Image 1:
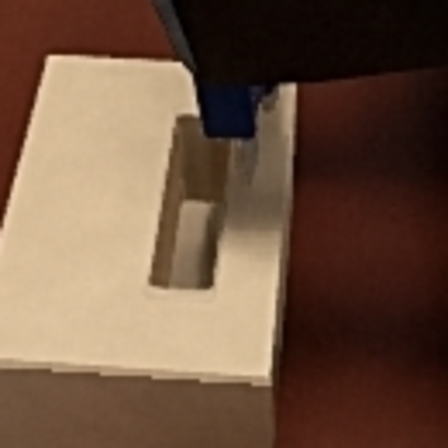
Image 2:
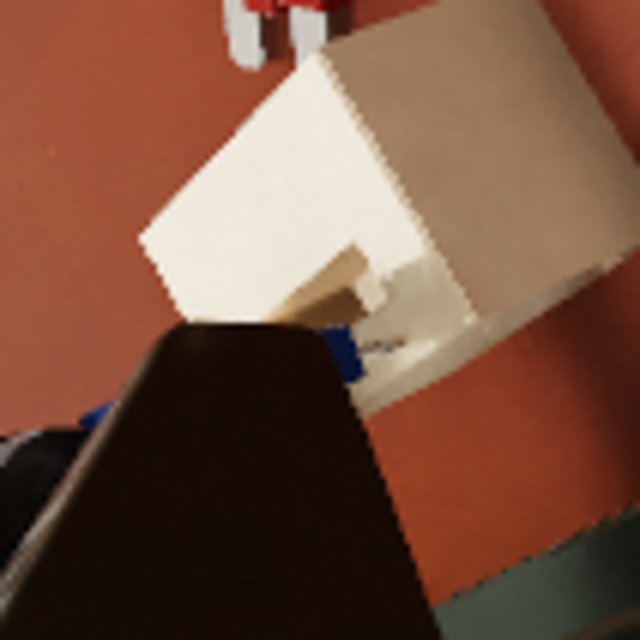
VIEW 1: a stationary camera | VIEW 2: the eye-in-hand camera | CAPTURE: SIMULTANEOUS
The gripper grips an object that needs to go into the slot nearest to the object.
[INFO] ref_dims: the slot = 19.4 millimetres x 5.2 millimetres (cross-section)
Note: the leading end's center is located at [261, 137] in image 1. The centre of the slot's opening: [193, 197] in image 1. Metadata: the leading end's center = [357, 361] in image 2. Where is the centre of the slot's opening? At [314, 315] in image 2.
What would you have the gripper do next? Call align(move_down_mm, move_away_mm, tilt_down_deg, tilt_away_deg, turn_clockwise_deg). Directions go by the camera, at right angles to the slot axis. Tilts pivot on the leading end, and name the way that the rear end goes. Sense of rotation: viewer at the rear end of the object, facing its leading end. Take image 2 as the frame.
align(-4.7, 5.9, 8, 6, -7)
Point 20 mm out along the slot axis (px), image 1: [183, 14]
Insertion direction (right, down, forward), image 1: [0.01, 0.63, 0.78]
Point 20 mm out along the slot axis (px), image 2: [112, 408]
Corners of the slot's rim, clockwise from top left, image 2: [246, 330], [355, 239], [389, 298], [277, 384]
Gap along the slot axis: 2.2 mm
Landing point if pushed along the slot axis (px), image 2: [379, 351]
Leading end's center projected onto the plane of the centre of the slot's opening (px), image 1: [261, 155]
